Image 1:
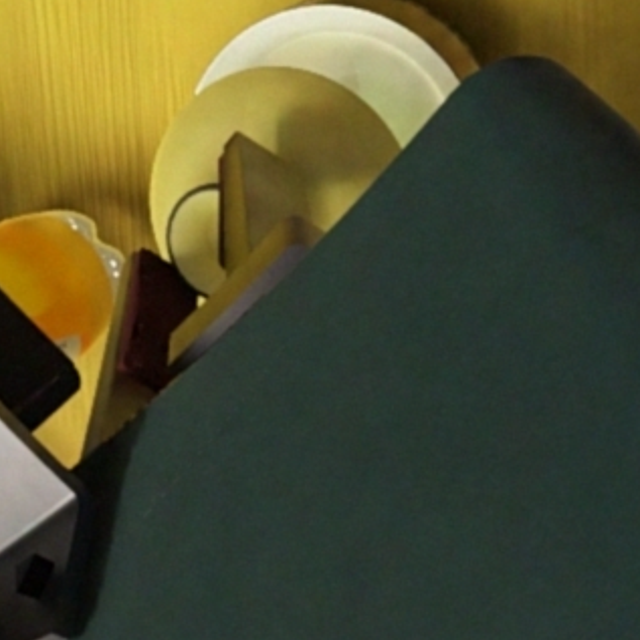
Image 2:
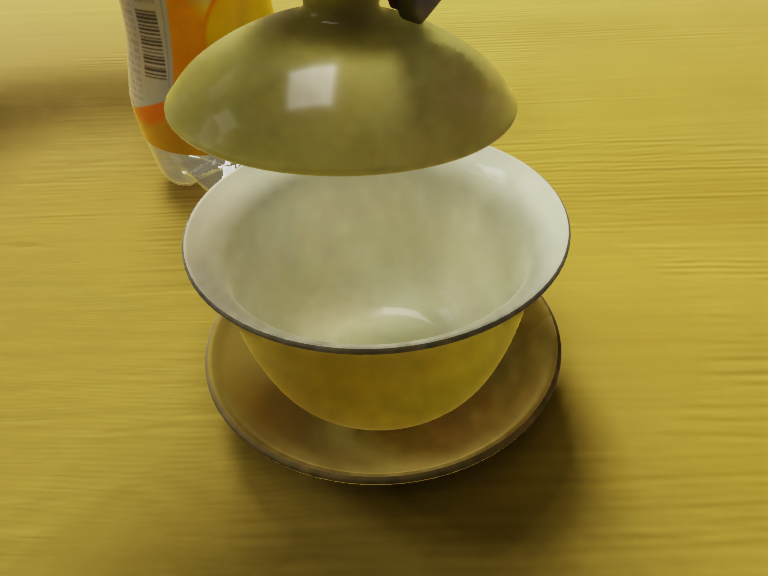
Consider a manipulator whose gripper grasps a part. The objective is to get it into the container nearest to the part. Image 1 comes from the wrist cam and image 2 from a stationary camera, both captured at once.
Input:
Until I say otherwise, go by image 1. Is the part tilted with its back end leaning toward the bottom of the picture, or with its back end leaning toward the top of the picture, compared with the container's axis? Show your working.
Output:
Leading end at [276, 212]
30 mm back along its center line: [220, 244]
If it were straight, that would be at [229, 252]
The difference has a component of 6.4 px toward the top of the picture
At about 4.18 px/mm, that's 6.4 / 4.18 = 1.5 mm
Its back end leans asin(1.5 / 30) = 3° that way, so its leading end points toward the bottom of the picture
Answer: Up
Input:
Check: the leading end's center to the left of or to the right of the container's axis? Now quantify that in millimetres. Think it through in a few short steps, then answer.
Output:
Leading end at [276, 212], container at [325, 165]
Gap along the axis ≈ 27.2 mm
Pushed straight in, it lands at [309, 184]
Its miss has a component of 14.6 px left
Scale that way ≈ 3.36 px/mm
Offset = 14.6 / 3.36 = 4.3 mm
Answer: Left, 4.3 mm
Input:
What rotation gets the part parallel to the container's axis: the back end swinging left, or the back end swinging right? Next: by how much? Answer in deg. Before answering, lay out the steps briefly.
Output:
Leading end at [276, 212]
30 mm back along its center line: [220, 244]
If it were straight, that would be at [229, 252]
The difference has a component of 9.1 px left
At about 4.24 px/mm, that's 9.1 / 4.24 = 2.1 mm
Its back end leans asin(2.1 / 30) = 4° that way, so its leading end points right
Answer: Right, 4°
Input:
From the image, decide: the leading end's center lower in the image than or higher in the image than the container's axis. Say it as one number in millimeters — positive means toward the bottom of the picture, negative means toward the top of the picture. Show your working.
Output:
Leading end at [276, 212], container at [325, 165]
Gap along the axis ≈ 27.2 mm
Pushed straight in, it lands at [309, 184]
Its miss has a component of 21.2 px toward the bottom of the picture
Scale that way ≈ 3.38 px/mm
Offset = 21.2 / 3.38 = 6.3 mm
Answer: +6.3
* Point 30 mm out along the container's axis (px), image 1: [290, 194]
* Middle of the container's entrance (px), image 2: [375, 216]
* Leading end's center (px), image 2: [343, 100]
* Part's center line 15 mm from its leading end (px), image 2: [341, 28]
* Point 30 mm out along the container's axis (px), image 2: [368, 96]
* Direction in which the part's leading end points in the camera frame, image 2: [-0.02, 0.81, 0.59]
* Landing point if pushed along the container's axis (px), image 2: [351, 205]
